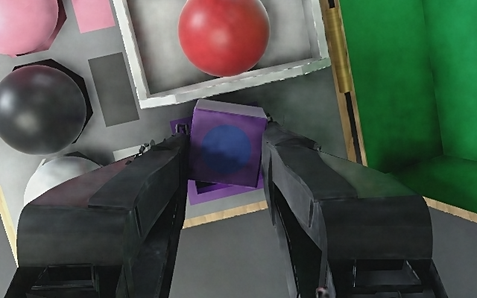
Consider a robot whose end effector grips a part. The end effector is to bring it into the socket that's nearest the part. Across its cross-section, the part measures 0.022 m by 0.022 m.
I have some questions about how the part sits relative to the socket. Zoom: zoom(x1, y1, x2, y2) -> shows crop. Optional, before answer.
zoom(110, 20, 310, 220)
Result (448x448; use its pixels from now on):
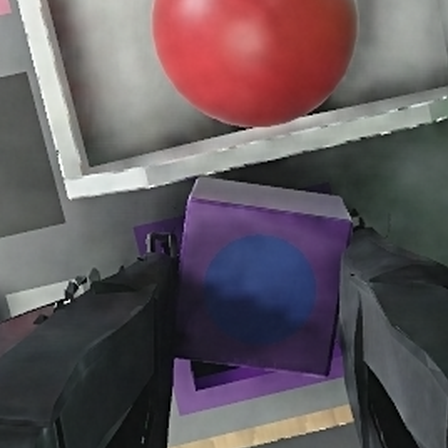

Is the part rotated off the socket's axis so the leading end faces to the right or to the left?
Right

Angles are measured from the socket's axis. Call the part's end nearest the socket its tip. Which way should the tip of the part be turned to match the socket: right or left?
Left

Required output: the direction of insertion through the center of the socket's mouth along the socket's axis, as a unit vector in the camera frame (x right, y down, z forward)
[-0.10, -0.18, 0.98]

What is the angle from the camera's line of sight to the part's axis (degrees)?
11

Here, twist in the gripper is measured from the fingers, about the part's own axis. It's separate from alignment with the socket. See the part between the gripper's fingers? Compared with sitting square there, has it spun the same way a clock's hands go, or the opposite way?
It has spun the same way as a clock's hands, by 10°.

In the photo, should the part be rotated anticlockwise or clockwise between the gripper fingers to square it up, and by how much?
It should be rotated 10° anticlockwise between the fingers.

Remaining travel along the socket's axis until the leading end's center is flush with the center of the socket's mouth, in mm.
Hard to tell when looking along the axis: probably 0 to 14 mm. A side view would settle it.

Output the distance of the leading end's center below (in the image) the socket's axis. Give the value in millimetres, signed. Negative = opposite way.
-9

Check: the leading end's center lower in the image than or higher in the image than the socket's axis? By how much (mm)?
9 mm higher

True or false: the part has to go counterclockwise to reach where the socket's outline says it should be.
True.

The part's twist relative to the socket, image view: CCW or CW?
CW

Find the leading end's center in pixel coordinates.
(260, 257)

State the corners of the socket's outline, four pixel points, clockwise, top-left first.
(159, 242), (315, 209), (344, 357), (192, 390)

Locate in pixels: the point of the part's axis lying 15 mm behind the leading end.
(259, 279)

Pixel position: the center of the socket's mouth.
(253, 300)

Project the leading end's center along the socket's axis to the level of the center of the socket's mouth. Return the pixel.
(254, 246)

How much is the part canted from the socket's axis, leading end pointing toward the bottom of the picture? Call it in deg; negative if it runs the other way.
-2

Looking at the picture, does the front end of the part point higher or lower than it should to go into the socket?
higher
